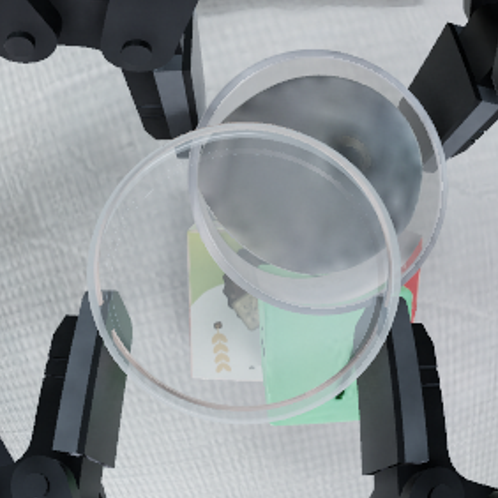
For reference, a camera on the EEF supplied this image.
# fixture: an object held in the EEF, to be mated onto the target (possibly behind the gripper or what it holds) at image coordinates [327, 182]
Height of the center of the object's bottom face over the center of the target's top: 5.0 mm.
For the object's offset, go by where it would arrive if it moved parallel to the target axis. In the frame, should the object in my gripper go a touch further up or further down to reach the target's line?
up

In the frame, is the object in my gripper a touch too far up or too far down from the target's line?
down

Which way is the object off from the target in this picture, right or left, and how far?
Left, 17.0 mm

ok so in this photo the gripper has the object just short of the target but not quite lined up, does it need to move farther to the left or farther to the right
farther to the right

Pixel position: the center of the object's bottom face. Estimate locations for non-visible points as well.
x=245, y=282

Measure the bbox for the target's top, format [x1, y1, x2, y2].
[186, 47, 450, 317]

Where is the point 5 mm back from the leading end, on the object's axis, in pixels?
x=245, y=290

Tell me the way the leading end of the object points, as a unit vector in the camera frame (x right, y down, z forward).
[0.09, -0.38, 0.92]

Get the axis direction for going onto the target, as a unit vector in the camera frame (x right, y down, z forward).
[0.10, -0.31, 0.95]

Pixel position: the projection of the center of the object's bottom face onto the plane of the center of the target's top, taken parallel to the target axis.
x=244, y=276

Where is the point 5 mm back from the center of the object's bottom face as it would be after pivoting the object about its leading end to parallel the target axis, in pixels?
x=245, y=288
